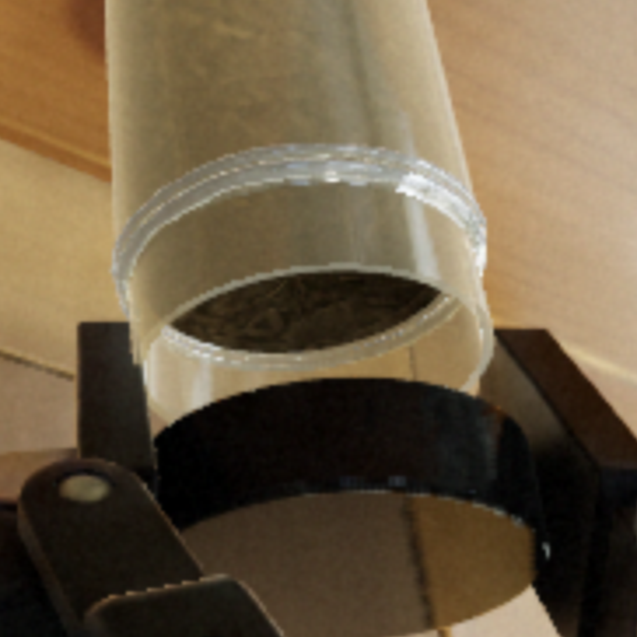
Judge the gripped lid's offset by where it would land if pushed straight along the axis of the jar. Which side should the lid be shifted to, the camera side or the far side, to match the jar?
The camera side, 11.2 mm.

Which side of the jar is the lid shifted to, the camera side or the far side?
The far side, 11.2 mm.

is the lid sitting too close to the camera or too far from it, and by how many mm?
too far from the camera, 11.2 mm
